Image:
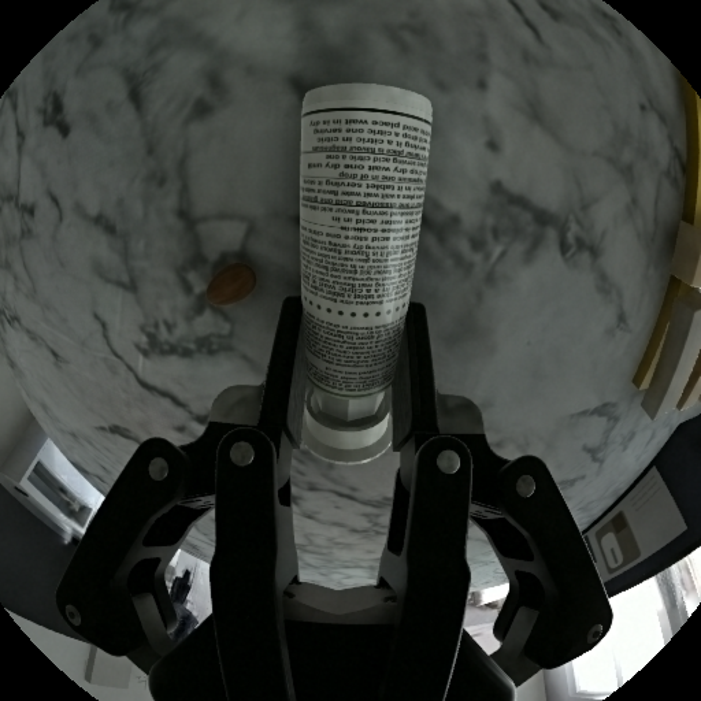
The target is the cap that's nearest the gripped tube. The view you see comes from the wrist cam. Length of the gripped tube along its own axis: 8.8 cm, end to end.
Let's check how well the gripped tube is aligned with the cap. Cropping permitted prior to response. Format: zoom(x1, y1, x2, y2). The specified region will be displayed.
zoom(140, 130, 540, 530)
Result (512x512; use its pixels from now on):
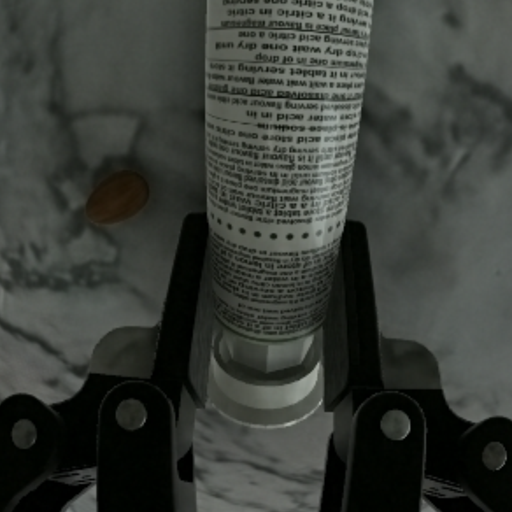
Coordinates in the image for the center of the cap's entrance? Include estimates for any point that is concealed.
(266, 346)
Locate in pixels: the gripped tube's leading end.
(268, 339)
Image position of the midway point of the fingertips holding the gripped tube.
(274, 238)
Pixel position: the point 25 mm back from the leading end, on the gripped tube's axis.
(273, 259)
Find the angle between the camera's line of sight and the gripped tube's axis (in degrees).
45°
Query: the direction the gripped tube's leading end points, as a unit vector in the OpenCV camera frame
[-0.05, 0.81, 0.59]
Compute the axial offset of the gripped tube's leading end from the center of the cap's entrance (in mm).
1.3 mm
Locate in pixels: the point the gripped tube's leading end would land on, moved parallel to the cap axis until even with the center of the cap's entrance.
(267, 342)
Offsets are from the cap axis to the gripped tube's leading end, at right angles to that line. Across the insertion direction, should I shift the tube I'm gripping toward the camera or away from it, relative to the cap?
I should shift it toward the camera.
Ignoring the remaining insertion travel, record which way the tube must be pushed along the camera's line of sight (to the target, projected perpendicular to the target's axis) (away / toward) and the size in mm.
Toward, 1.6 mm
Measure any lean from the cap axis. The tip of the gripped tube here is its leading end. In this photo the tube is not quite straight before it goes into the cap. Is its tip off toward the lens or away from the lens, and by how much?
Away from the lens, 4°
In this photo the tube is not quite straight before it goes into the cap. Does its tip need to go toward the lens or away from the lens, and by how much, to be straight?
Toward the lens, 4°
